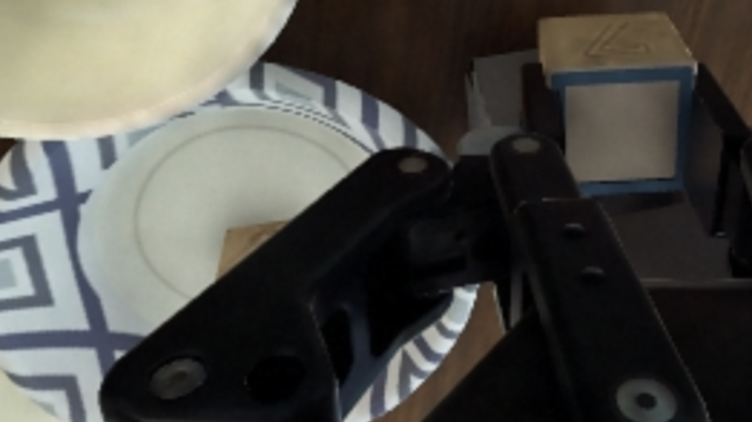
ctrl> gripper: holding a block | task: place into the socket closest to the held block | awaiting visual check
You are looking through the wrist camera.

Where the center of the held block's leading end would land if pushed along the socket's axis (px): [607, 223]
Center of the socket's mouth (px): [608, 166]
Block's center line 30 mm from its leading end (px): [612, 38]
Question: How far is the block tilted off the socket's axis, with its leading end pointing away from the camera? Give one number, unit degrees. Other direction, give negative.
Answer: -15.5
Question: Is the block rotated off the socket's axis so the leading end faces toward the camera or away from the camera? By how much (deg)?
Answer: Toward, 15.5 degrees
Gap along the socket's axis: 22.9 mm
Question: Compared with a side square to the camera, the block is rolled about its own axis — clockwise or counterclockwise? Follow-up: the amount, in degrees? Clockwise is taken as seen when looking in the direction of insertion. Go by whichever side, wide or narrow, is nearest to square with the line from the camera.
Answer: Counterclockwise, 9.5 degrees
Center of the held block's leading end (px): [610, 159]
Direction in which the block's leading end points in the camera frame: [0.04, 0.92, 0.40]
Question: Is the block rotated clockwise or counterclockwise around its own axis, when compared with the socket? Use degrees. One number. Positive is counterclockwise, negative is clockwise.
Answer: -9.3
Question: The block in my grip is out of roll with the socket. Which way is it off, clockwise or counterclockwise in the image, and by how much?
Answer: Clockwise, by 9.3°.
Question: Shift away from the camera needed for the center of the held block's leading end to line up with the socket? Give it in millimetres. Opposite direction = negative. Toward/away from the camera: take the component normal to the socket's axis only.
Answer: +18.8
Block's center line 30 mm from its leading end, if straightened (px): [616, 58]
